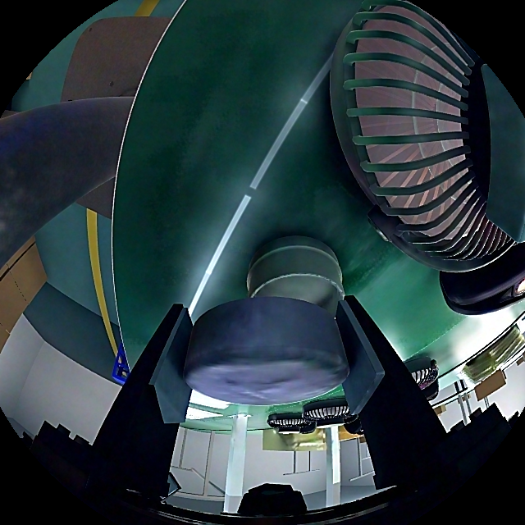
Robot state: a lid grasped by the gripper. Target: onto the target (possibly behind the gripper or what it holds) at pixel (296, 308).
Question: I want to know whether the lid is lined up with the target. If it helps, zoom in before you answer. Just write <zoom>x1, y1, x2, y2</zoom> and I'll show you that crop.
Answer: <zoom>110, 120, 430, 440</zoom>
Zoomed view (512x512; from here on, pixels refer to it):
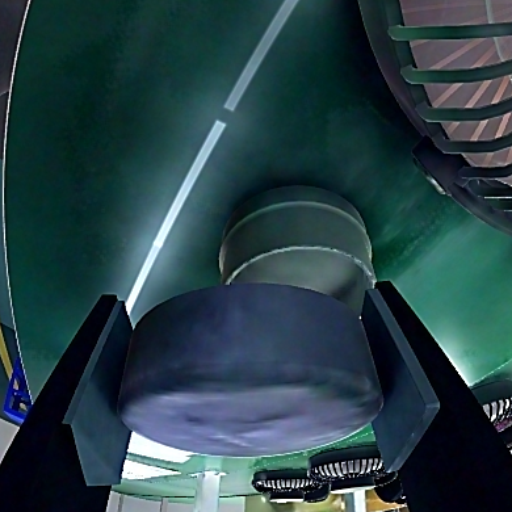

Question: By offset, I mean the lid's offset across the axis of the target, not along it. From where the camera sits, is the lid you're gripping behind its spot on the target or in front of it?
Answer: In front

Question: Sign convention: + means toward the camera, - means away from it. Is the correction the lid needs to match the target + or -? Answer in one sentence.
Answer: The correction is -.

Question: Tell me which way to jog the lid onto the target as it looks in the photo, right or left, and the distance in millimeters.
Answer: Right, 15.6 millimeters

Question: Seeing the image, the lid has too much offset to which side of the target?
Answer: The left
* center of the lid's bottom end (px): (248, 360)
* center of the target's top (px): (299, 302)
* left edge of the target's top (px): (219, 303)
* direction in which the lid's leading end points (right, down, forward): [-0.02, -0.62, 0.78]
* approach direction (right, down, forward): [0.05, -0.64, 0.77]
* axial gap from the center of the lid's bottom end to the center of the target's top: 32.6 mm
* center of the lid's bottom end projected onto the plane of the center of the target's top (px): (253, 271)
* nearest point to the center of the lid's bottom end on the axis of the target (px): (304, 384)
